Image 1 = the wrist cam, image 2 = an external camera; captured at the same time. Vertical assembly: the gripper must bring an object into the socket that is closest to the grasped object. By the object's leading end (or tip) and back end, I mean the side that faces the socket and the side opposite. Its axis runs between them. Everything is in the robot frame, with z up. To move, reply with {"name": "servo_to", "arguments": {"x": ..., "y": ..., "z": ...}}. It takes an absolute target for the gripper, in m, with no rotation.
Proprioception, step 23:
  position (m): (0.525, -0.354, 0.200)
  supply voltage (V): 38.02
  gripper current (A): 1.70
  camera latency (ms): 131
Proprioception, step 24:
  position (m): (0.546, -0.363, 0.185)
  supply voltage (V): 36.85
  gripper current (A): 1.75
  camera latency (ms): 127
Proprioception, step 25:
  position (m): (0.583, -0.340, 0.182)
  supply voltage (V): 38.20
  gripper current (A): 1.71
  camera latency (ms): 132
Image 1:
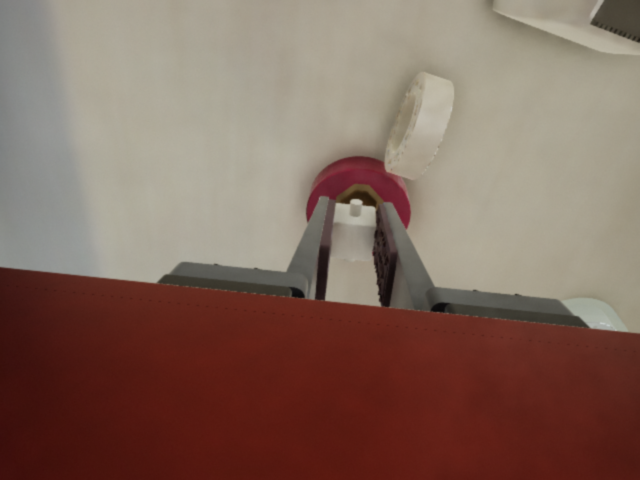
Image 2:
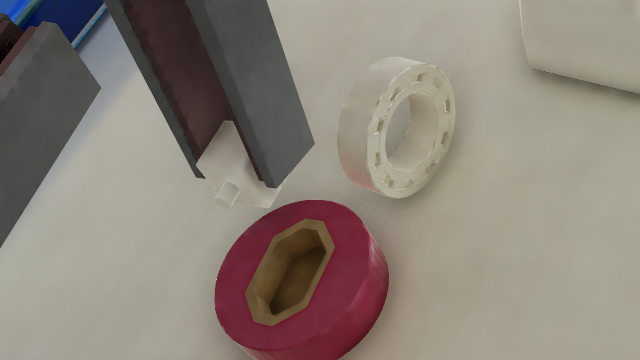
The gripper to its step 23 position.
{"name": "servo_to", "arguments": {"x": 0.525, "y": -0.354, "z": 0.200}}

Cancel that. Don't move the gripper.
{"name": "servo_to", "arguments": {"x": 0.583, "y": -0.340, "z": 0.182}}

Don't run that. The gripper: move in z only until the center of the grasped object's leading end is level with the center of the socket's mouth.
{"name": "servo_to", "arguments": {"x": 0.583, "y": -0.340, "z": 0.156}}

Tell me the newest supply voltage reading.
38.20 V
